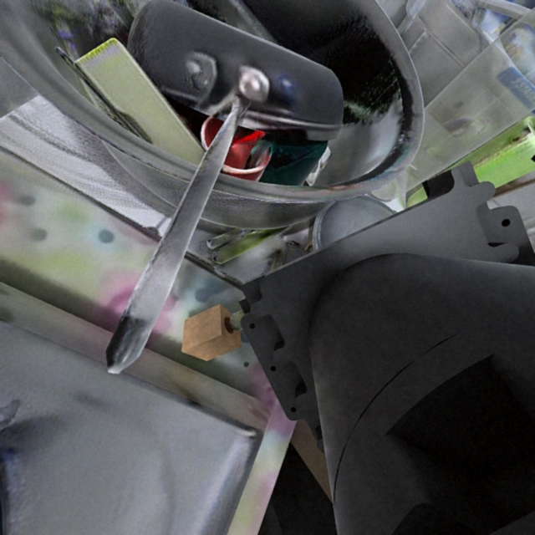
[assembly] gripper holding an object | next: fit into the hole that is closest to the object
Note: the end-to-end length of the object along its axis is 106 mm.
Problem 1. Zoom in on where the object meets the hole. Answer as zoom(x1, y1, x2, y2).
zoom(180, 280, 280, 380)
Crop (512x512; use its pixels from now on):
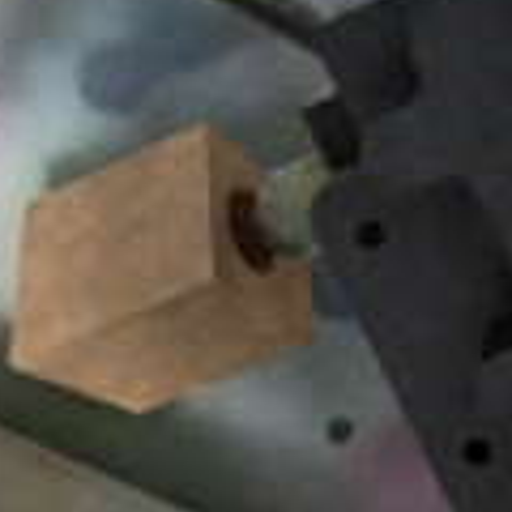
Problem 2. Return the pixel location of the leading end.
[261, 225]
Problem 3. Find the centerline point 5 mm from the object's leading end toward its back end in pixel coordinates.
[286, 215]
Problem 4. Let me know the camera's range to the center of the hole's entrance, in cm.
18.4 cm
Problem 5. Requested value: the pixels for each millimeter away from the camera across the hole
2.5
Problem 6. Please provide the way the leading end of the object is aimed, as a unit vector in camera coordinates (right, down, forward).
[-0.90, 0.42, 0.14]
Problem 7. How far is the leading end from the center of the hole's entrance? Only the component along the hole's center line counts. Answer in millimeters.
1.3 mm
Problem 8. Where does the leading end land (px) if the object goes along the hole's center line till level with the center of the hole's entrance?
[255, 228]
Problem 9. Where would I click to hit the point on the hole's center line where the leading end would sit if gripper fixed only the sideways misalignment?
[257, 226]
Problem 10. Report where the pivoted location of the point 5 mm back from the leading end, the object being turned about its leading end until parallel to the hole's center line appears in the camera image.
[285, 215]
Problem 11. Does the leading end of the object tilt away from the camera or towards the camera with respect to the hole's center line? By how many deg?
towards, 1°
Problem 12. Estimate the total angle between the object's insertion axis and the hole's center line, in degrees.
1°
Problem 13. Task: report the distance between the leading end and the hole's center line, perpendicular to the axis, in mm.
1.6 mm
